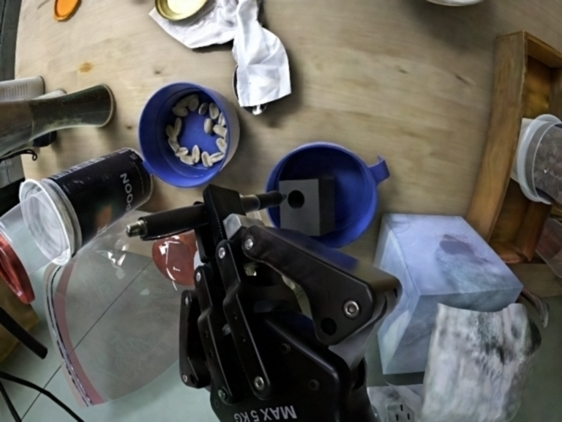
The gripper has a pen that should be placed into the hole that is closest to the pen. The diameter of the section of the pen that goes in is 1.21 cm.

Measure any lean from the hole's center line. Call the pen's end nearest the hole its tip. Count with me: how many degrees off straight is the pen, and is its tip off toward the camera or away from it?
3 degrees, away from the camera.
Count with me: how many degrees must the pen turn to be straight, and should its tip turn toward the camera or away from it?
3 degrees, toward the camera.
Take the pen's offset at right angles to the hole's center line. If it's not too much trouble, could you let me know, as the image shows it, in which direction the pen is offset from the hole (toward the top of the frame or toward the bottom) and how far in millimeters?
Toward the top of the frame, 3.7 mm
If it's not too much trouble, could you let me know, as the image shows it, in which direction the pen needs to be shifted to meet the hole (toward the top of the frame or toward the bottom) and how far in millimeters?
Toward the bottom of the frame, 3.7 mm
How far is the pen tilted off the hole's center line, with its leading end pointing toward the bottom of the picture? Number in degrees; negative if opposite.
-4
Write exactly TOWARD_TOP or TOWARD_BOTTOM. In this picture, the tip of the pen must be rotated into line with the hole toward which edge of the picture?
TOWARD_BOTTOM
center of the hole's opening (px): (295, 199)
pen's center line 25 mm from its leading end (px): (269, 199)
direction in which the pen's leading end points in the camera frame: [0.49, -0.15, 0.86]
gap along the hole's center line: 1.82 cm
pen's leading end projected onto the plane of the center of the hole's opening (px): (296, 195)
